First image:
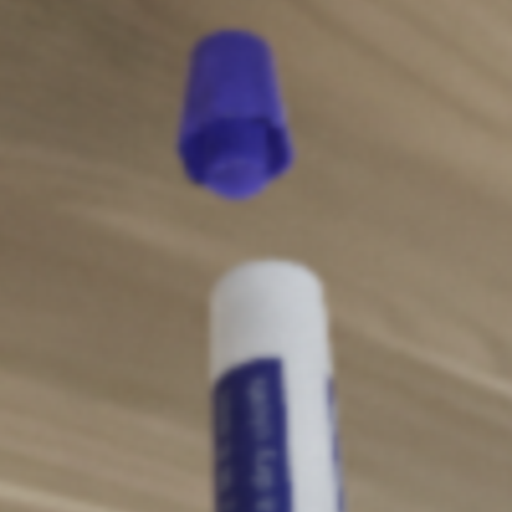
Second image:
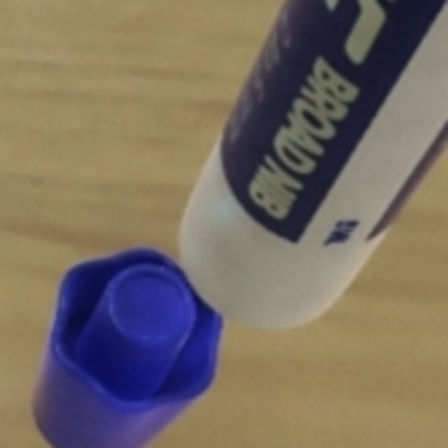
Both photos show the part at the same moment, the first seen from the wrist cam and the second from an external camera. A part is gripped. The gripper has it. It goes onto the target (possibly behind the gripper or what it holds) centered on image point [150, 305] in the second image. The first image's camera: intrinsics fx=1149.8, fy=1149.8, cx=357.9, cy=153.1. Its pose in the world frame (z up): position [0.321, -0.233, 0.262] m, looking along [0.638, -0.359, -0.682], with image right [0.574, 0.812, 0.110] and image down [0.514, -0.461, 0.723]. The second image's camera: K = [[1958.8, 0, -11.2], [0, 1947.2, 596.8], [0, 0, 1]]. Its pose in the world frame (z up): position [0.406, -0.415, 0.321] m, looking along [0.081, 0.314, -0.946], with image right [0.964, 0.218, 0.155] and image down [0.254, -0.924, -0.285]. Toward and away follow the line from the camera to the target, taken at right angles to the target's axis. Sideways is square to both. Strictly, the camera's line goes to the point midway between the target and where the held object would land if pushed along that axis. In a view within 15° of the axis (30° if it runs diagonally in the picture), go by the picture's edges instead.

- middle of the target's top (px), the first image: (237, 180)
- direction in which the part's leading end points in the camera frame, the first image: [-0.10, -0.71, 0.70]

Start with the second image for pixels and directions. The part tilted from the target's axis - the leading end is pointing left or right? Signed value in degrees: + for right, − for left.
1

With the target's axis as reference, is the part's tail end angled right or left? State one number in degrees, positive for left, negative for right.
1
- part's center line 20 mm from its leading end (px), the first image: (273, 406)
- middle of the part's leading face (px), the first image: (267, 294)
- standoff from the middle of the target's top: 19 mm
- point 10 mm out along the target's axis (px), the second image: (173, 263)
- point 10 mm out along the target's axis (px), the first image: (240, 228)
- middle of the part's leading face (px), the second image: (263, 251)
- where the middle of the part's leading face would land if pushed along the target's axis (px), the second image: (213, 330)
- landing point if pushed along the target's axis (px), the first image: (260, 204)
